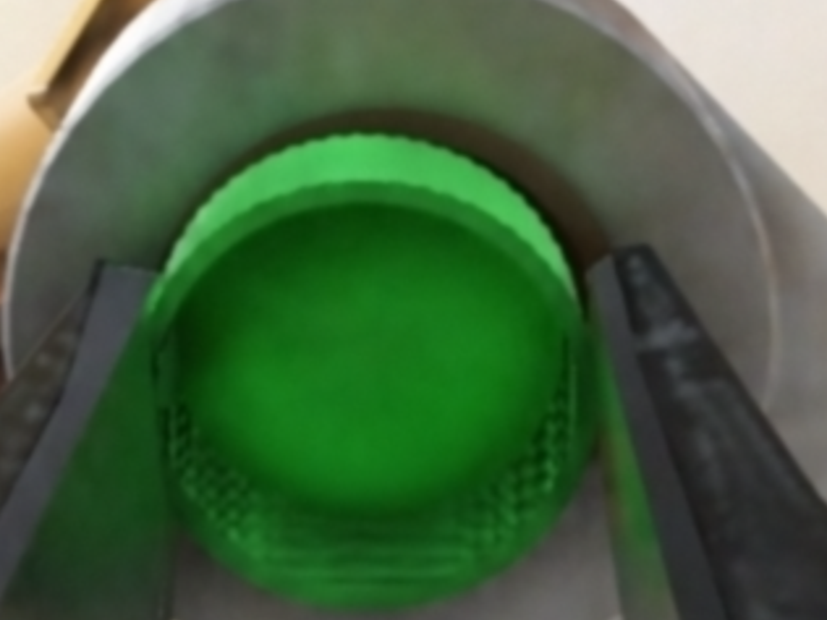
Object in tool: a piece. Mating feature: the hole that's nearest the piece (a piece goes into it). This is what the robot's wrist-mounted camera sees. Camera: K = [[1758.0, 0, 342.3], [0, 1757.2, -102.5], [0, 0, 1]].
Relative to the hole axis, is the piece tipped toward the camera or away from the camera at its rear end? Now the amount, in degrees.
away, 1 degree
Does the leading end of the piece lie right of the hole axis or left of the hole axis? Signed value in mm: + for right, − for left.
-2
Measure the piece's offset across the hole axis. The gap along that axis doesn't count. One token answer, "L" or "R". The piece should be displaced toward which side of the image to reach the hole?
R
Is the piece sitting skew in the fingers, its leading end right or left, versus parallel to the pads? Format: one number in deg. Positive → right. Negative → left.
-1
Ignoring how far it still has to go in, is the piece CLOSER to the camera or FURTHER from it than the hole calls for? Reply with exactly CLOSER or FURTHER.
CLOSER
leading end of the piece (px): (367, 328)
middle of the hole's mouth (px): (388, 340)
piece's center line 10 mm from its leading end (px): (365, 388)
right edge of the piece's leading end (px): (577, 331)
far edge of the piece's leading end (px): (365, 519)
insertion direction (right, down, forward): [0.02, -0.18, 0.98]
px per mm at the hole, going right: 12.5
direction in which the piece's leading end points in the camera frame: [0.02, -0.20, 0.98]
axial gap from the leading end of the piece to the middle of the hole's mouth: 3 mm
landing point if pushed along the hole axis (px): (367, 310)
